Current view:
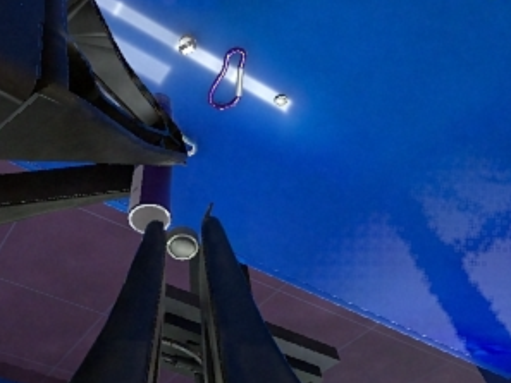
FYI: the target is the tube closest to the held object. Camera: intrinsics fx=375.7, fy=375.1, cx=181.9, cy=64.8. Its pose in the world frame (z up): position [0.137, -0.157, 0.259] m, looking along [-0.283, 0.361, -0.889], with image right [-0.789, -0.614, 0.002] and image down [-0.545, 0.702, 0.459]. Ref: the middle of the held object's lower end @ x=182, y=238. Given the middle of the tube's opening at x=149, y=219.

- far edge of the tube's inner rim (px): x=149, y=232
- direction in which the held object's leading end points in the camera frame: [0.01, -0.31, 0.95]
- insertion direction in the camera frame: [0.00, -0.46, 0.89]
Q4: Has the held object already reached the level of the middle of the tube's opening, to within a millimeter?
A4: no
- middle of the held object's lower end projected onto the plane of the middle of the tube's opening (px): x=182, y=213
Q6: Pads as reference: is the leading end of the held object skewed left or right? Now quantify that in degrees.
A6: Hard to tell from this view: somewhere between 12° left and 17° right. I'd look again from closer, or from another side.
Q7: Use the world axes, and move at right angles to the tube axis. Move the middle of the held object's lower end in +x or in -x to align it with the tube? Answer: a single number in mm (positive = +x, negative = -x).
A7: 6.0
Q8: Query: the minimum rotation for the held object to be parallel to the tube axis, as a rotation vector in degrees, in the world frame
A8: [-7, -6, 0]
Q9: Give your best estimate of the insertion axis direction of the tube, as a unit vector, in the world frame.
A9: [0.00, 0.00, -1.00]
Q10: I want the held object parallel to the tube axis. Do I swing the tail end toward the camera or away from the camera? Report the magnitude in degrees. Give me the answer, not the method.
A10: away, 9°
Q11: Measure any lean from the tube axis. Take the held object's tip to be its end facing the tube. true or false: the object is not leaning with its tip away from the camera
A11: false
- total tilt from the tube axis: 9°
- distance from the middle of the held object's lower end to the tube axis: 9.7 mm
